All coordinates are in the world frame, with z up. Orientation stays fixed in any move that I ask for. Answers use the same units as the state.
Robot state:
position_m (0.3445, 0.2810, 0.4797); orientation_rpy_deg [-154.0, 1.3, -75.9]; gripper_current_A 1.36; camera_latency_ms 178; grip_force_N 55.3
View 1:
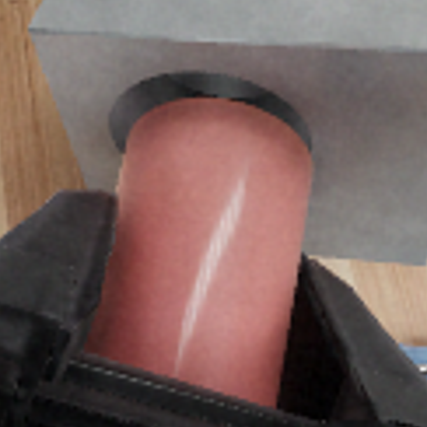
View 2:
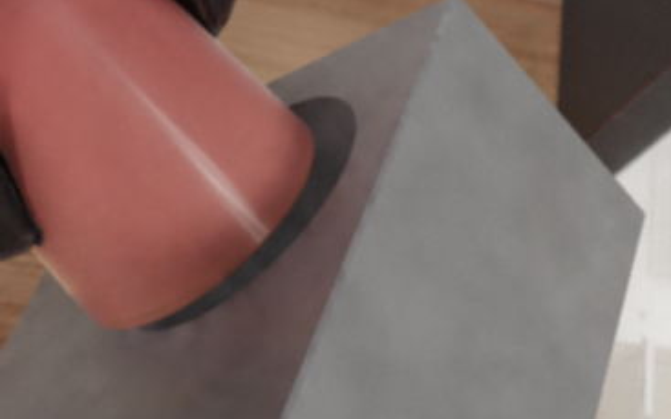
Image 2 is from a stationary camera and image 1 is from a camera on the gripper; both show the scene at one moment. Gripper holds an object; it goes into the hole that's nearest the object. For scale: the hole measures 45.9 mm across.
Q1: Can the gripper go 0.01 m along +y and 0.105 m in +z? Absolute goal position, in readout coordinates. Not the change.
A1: (0.3445, 0.2910, 0.5847)
